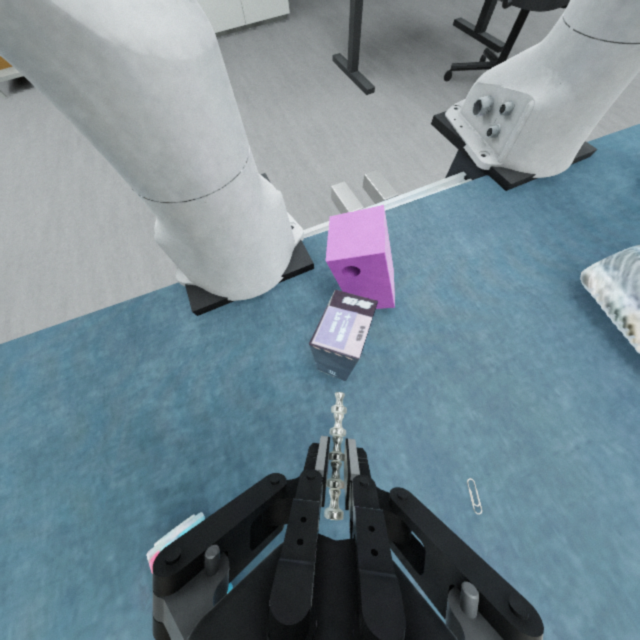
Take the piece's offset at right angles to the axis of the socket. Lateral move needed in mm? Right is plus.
4.8 mm
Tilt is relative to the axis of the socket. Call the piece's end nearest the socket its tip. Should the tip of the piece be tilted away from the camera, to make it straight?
No
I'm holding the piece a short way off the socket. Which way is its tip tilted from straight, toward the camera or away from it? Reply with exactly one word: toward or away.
away
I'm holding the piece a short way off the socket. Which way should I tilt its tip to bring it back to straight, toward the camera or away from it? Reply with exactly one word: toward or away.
toward
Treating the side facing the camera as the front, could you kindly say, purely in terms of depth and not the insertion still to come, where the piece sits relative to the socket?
Behind it
